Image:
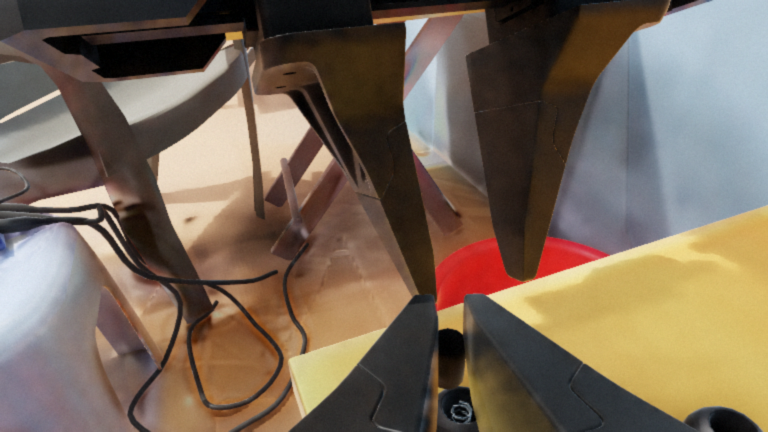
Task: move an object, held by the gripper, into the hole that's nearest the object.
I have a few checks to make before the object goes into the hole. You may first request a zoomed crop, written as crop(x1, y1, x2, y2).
crop(350, 252, 530, 432)
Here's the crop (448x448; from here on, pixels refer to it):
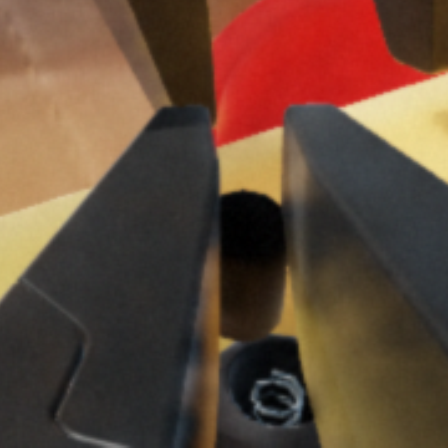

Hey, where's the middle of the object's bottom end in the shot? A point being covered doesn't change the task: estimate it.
[240, 306]

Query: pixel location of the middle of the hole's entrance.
[278, 382]

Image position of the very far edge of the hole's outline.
[280, 342]

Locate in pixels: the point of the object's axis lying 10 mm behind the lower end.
[245, 242]

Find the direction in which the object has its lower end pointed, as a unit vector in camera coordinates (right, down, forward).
[0.04, 0.76, 0.65]

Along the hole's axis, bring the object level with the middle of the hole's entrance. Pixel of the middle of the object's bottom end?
[238, 364]

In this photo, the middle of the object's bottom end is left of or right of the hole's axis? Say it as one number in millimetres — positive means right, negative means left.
-3.8

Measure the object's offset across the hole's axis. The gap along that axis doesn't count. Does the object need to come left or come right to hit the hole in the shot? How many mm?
Right, 3.8 mm

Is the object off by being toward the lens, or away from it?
Away from the lens, 1.6 mm.

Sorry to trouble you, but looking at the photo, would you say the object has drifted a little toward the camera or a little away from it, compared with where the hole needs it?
away

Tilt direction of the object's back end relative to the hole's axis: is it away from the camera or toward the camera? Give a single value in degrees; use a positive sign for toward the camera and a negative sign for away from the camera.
9

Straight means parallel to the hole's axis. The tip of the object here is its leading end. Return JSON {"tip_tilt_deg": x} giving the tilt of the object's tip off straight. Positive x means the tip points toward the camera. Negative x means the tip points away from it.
{"tip_tilt_deg": -9}
